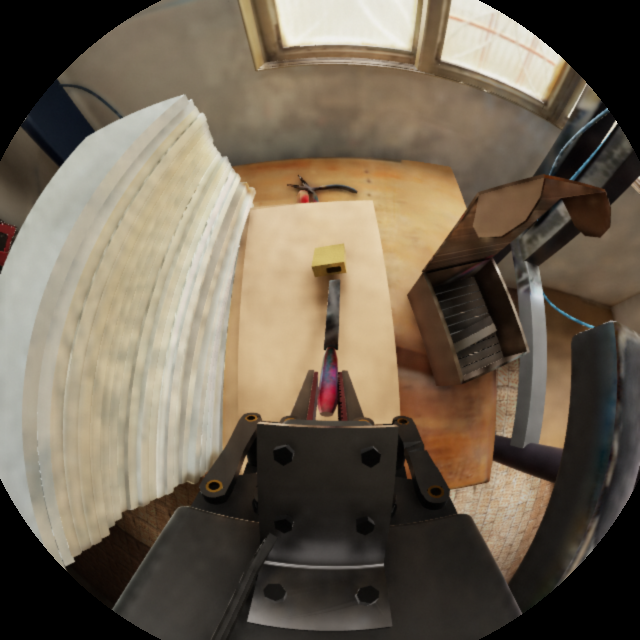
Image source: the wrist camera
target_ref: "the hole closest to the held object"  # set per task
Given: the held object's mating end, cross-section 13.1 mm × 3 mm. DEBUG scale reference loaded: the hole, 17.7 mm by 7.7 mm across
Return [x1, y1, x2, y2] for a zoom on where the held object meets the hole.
[290, 240, 390, 340]
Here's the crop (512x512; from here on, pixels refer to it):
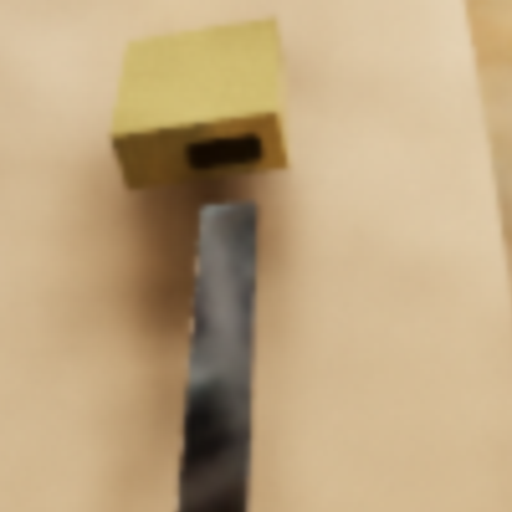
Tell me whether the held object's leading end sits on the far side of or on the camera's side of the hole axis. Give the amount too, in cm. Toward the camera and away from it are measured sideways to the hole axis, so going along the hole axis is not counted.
0.98 cm to the far side
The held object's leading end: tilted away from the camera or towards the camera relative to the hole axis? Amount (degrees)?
0°
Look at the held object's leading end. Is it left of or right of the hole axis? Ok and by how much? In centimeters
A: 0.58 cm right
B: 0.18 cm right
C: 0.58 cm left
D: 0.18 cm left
B
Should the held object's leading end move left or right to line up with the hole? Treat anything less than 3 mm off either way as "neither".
neither
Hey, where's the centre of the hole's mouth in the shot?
x=224, y=152
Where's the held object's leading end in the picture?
x=229, y=207
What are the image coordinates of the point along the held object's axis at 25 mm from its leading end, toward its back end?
x=226, y=276
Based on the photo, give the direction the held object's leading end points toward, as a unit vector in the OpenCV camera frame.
[0.08, -0.71, 0.70]
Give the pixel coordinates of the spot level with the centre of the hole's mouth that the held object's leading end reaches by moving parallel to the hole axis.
x=230, y=186
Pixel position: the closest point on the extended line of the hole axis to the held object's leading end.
x=223, y=172
